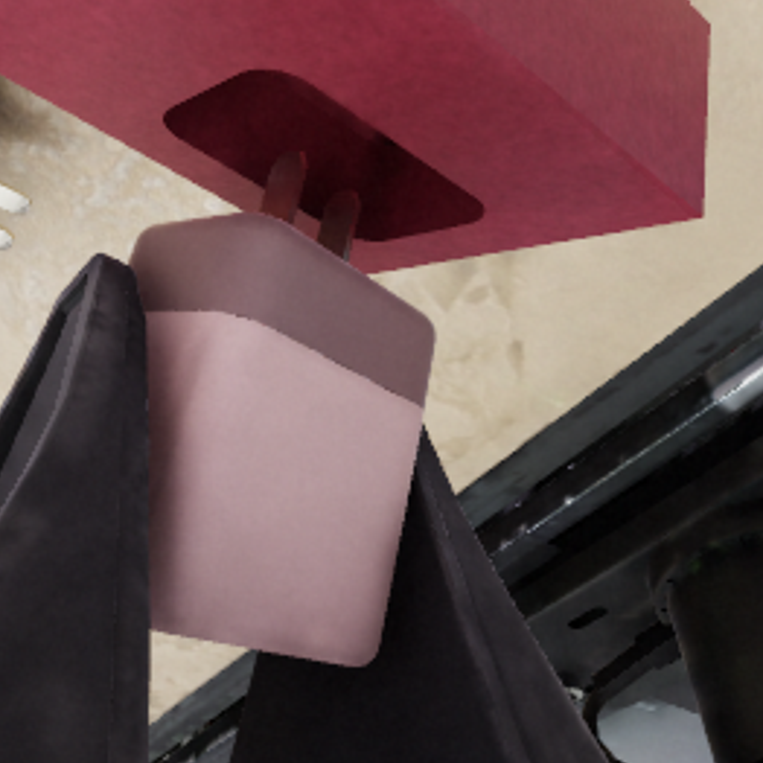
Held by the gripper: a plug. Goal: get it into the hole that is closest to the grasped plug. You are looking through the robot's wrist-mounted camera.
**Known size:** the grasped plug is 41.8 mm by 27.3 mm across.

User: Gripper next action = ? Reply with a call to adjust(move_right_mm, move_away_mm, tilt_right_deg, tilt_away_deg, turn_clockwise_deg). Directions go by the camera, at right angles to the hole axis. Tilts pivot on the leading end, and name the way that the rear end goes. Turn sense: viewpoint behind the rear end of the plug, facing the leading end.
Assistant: adjust(0.4, 0.2, -1, -1, -9)

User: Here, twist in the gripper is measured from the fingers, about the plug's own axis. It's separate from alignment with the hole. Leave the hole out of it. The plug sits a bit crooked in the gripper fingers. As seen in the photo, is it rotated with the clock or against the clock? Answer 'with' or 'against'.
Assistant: with

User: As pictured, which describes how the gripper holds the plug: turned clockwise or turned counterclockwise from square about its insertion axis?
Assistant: It's held turned clockwise from square.

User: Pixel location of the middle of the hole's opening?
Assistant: (324, 168)

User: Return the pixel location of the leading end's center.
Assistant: (320, 173)

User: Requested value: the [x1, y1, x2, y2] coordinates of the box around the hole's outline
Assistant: [146, 57, 503, 246]

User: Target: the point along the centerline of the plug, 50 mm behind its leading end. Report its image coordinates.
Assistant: (232, 526)

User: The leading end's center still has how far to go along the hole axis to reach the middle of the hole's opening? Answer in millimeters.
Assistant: 1.1 mm

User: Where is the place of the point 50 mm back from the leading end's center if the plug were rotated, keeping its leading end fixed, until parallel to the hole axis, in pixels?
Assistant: (225, 524)

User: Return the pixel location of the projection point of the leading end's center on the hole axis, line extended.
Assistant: (323, 174)

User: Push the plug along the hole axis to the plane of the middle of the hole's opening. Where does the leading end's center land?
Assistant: (322, 167)

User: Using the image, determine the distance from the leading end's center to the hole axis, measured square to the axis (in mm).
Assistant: 0.5 mm
